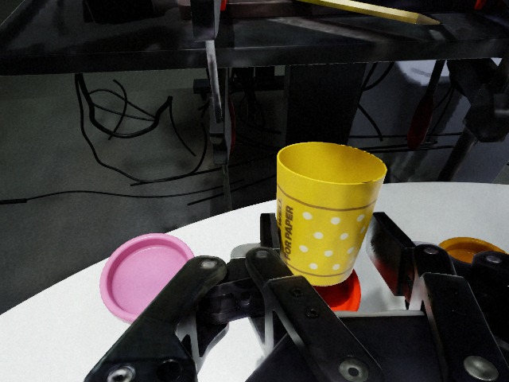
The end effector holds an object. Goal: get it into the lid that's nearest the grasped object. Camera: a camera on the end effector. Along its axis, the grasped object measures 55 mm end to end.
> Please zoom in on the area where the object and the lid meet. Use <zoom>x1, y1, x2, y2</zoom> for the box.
<zoom>160, 122, 420, 382</zoom>
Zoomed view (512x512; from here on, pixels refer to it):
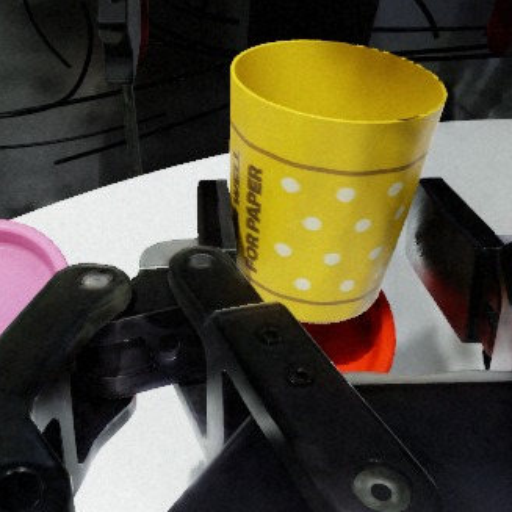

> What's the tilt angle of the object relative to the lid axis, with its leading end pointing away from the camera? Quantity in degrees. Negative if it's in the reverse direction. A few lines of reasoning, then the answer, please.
If it were straight, the object would be seen about 30° from end-on
It's seen about 52° from end-on
Its upper end leans 52 - 30 = 22° further from the camera, so its leading end points nearer to the camera
Answer: -22

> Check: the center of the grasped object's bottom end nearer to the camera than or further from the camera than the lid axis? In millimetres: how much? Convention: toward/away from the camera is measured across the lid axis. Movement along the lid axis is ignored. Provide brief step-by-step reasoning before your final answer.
Leading end at (303, 276), lid at (296, 319)
Gap along the axis ≈ 9.9 mm
Pushed straight in, it lands at (299, 294)
Its miss has a component of 25.2 px further from the camera
Scale that way ≈ 3.44 px/mm
Offset = 25.2 / 3.44 = 7.3 mm
Answer: 7.3 mm further

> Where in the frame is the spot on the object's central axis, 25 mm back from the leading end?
(317, 193)

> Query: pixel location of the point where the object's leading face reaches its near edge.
(290, 324)

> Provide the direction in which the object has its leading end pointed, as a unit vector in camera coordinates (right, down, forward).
[-0.05, 0.89, 0.46]

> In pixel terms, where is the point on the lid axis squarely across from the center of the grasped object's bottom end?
(301, 302)

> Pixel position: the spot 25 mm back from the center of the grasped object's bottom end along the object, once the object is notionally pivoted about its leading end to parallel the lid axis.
(316, 222)
